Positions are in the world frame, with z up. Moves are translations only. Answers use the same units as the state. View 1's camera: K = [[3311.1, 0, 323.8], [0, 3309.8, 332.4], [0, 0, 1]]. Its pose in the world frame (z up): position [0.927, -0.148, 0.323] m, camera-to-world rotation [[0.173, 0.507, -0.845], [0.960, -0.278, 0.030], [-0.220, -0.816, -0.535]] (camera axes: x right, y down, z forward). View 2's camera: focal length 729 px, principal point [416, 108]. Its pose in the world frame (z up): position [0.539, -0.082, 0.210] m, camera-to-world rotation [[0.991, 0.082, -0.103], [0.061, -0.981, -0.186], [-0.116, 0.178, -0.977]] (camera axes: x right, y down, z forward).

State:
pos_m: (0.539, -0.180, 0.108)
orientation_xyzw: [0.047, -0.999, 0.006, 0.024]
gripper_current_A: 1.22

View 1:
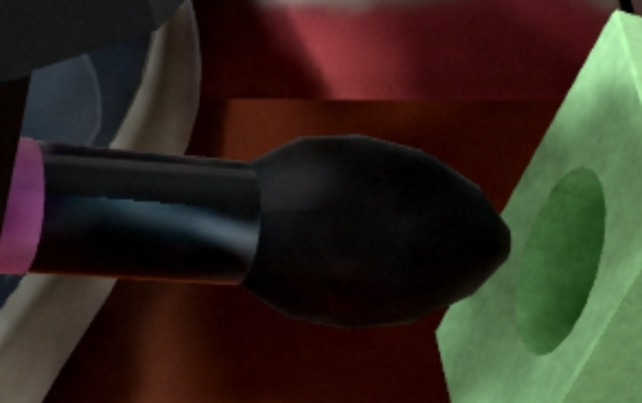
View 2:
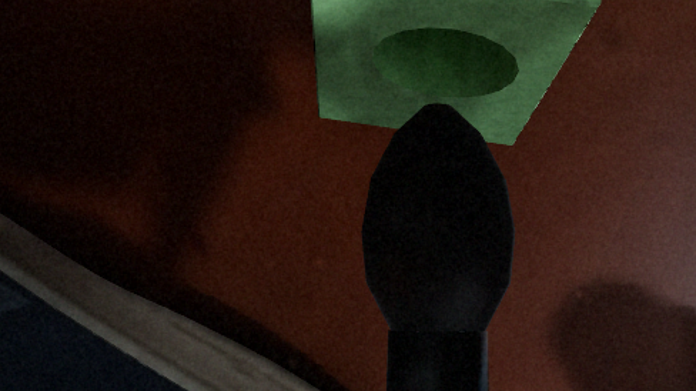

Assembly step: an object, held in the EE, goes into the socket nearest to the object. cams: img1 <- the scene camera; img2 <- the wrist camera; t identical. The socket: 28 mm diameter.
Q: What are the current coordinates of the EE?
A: (0.539, -0.180, 0.108)
